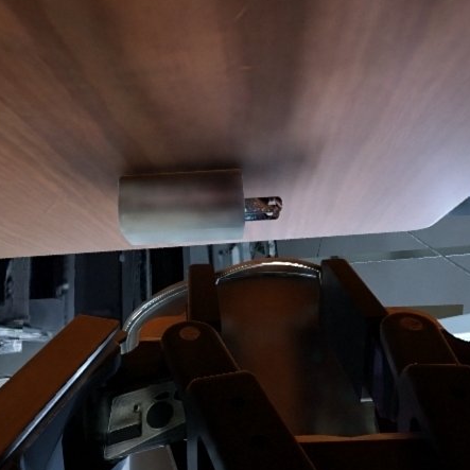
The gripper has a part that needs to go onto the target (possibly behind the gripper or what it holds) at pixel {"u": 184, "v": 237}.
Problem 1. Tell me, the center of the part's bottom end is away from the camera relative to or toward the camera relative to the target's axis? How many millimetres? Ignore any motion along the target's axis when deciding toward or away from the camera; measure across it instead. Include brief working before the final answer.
Leading end at (249, 334), target at (184, 237)
Gap along the axis ≈ 38.7 mm
Pushed straight on, it lands at (241, 233)
Its miss has a component of 0.5 px toward the camera
Scale that way ≈ 0.5 px/mm
Offset = 0.5 / 0.5 = 1.0 mm
=> Toward, 1.0 mm
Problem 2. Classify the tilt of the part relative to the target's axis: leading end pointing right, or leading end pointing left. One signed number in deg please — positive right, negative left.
-2
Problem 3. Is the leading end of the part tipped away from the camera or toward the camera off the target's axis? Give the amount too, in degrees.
Away, 24°
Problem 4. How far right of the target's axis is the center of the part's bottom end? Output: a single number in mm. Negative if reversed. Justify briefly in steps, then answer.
Leading end at (249, 334), target at (184, 237)
Gap along the axis ≈ 38.7 mm
Pushed straight on, it lands at (241, 233)
Its miss has a component of 57.3 px right
Scale that way ≈ 2.52 px/mm
Offset = 57.3 / 2.52 = 22.7 mm
=> 22.7
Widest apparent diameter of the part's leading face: 259 px
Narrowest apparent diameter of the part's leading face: 120 px
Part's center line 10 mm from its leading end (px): (252, 359)
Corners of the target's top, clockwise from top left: (118, 232), (246, 225), (243, 240), (130, 246)
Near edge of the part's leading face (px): (248, 263)
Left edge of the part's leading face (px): (118, 345)
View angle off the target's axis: 79°
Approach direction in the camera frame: [-0.04, -0.96, 0.29]
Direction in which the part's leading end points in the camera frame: [-0.06, -0.75, 0.66]
